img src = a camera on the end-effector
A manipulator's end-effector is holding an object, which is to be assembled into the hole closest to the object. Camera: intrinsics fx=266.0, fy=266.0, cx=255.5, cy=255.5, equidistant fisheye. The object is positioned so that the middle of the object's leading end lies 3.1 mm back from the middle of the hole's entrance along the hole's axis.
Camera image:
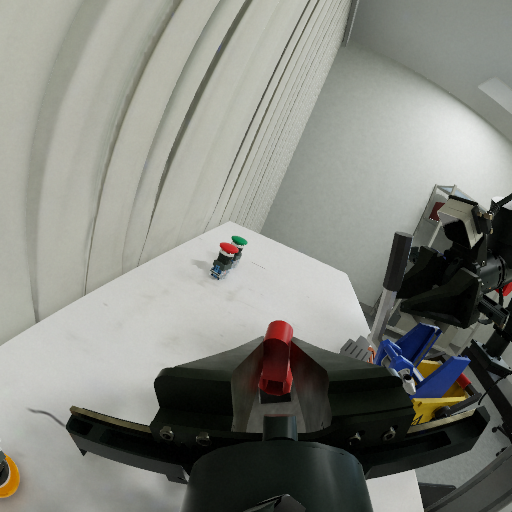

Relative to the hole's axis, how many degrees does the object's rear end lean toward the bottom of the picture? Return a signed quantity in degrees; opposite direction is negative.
-23

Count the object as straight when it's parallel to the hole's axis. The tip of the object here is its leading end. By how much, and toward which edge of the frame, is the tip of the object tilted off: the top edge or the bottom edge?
23° toward the bottom edge

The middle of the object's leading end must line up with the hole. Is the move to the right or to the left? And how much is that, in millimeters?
Left, 0.2 mm

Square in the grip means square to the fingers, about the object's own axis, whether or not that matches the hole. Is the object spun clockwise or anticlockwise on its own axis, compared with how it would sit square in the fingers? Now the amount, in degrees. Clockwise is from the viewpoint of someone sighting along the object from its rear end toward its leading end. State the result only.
Clockwise, 11 degrees

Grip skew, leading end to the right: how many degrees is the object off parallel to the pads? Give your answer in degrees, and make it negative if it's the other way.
0

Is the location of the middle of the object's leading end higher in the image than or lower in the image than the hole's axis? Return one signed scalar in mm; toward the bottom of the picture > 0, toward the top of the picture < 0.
-2.0

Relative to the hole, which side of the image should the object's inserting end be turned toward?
Right

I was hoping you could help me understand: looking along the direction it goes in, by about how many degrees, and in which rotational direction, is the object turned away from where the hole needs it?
16° clockwise

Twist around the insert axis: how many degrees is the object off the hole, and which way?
16°, clockwise

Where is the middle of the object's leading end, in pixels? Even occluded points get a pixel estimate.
(275, 387)

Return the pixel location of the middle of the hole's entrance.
(275, 390)

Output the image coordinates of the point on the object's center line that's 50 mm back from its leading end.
(278, 339)

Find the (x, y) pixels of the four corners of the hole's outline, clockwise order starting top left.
(257, 379), (291, 376), (294, 401), (259, 404)

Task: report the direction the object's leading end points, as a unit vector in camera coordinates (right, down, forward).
[0.02, 0.89, 0.46]

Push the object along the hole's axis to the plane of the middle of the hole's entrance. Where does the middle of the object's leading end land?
(275, 387)
